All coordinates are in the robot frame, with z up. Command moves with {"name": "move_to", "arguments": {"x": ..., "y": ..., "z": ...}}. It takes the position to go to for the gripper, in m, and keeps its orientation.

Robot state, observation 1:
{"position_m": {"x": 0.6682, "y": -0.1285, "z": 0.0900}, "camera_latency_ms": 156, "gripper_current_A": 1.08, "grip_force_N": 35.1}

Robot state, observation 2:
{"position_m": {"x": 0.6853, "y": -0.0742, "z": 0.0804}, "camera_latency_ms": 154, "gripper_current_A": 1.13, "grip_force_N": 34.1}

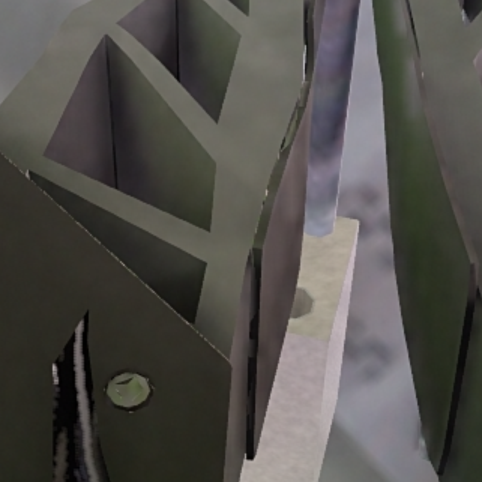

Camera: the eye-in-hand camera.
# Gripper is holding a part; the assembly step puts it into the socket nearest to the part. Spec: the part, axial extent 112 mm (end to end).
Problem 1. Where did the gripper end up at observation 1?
{"x": 0.6682, "y": -0.1285, "z": 0.0900}
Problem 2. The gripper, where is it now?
{"x": 0.6853, "y": -0.0742, "z": 0.0804}
